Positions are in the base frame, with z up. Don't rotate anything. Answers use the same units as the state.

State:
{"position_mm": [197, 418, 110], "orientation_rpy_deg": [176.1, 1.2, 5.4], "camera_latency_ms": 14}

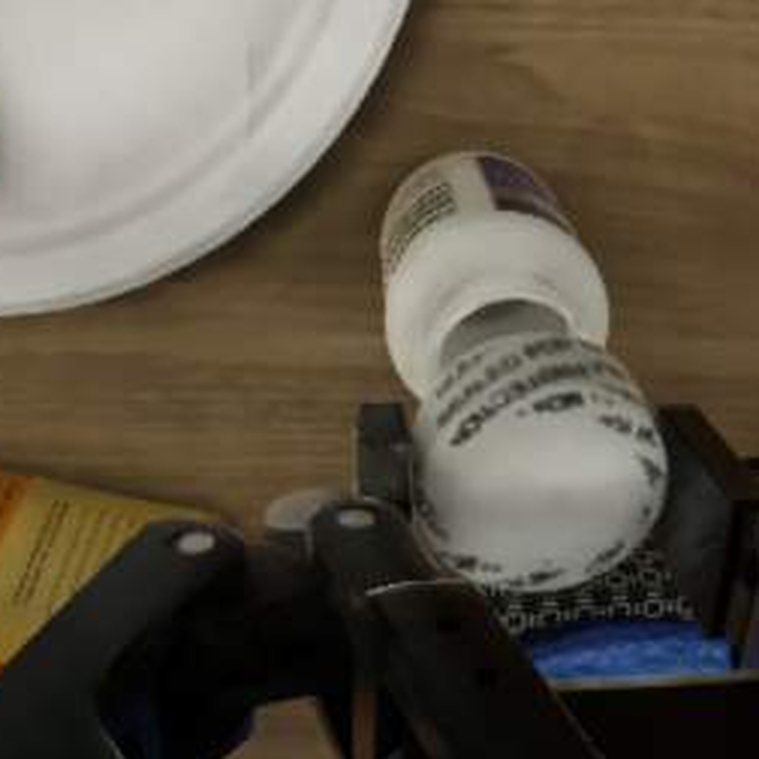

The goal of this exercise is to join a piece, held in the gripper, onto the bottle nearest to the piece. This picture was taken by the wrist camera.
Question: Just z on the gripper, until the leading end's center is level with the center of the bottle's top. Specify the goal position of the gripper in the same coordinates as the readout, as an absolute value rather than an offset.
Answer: [197, 418, 80]
